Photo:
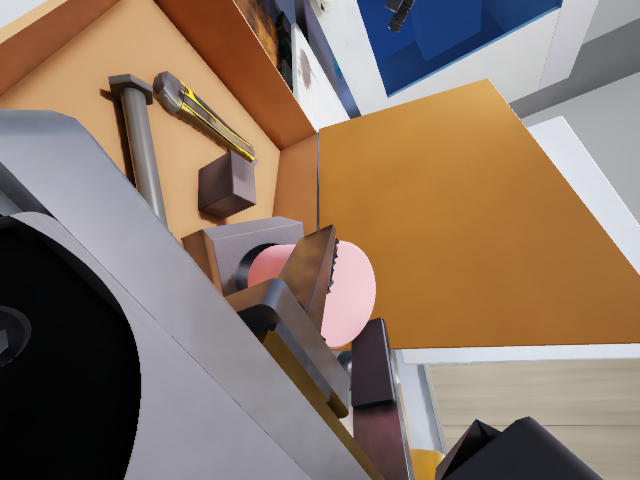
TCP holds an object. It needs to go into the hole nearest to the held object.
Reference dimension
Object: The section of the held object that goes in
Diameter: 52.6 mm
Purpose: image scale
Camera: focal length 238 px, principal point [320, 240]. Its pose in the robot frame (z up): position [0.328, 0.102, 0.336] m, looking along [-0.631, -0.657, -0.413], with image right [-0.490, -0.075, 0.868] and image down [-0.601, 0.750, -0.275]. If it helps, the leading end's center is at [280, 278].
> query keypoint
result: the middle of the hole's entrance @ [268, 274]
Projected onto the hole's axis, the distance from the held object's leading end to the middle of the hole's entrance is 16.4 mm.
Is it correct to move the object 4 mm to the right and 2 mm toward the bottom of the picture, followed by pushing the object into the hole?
Not yet. That move goes the wrong way. Swing the object's back end 4.4° to the left and 10.6° toward the bottom of the picture, pivoting on its leading end. Shift the object 4 mm to the left and 2 mm toward the bottom of the picture. Then slide it straight in.
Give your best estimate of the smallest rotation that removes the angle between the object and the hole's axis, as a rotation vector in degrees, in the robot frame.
[-10, -3, 4]
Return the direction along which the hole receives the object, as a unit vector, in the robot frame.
[-0.15, -0.64, -0.75]
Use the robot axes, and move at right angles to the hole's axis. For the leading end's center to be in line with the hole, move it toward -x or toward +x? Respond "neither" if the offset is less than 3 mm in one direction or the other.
neither
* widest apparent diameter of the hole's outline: 67 px
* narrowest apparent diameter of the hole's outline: 57 px
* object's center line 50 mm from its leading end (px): [317, 288]
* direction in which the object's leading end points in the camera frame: [-0.59, 0.01, 0.81]
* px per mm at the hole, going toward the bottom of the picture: 1.1
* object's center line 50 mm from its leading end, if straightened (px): [312, 304]
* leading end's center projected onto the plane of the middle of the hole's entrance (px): [272, 271]
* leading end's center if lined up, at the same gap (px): [275, 281]
